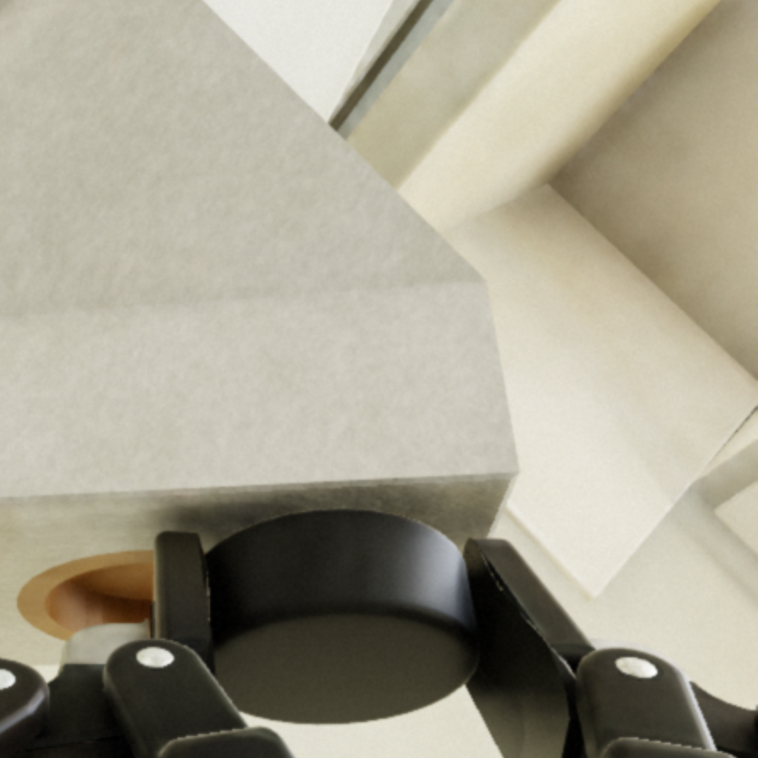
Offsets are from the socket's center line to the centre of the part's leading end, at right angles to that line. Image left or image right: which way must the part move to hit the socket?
Image left
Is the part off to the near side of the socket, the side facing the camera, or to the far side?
near
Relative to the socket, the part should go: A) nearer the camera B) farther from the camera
B
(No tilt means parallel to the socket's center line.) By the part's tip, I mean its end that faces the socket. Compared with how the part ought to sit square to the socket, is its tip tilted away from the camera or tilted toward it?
Away from the camera
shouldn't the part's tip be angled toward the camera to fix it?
yes
